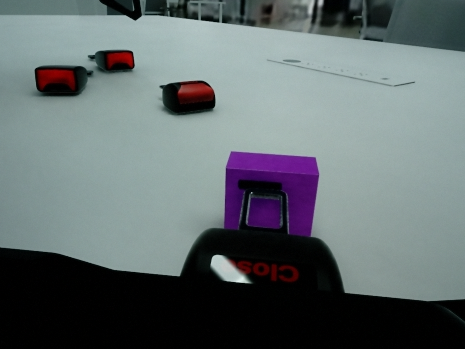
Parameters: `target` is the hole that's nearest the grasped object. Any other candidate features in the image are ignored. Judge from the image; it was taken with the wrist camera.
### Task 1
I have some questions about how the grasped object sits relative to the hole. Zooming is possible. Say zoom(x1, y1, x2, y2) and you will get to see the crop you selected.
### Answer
zoom(180, 110, 360, 290)
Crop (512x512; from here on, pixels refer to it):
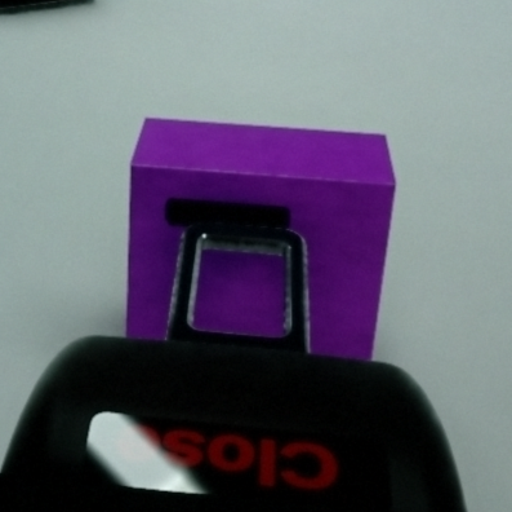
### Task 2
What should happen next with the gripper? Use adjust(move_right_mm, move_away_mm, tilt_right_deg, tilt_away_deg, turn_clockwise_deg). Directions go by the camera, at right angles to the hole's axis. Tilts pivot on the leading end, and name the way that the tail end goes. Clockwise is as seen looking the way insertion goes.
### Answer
adjust(-3.1, 6.8, -1, -6, -1)
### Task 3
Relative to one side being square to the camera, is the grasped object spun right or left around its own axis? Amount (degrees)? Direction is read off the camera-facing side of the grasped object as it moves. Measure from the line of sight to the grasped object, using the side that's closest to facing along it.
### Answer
right, 1°
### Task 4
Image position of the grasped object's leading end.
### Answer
(244, 230)
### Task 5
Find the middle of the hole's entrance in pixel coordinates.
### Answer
(227, 216)
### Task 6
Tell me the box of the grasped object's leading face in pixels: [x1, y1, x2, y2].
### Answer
[189, 219, 299, 241]
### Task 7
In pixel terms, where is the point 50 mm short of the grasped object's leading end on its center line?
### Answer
(230, 452)
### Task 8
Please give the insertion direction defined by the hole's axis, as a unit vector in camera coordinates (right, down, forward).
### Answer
[0.11, -0.42, 0.90]
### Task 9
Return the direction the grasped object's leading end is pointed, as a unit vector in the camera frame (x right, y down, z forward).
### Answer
[0.11, -0.51, 0.85]
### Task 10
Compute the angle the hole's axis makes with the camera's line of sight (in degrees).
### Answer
26°
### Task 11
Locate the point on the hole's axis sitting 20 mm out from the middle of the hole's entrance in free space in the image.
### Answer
(221, 270)
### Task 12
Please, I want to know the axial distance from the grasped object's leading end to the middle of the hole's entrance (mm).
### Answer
18 mm
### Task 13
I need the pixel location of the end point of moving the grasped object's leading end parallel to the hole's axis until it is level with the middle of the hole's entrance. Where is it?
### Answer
(248, 183)
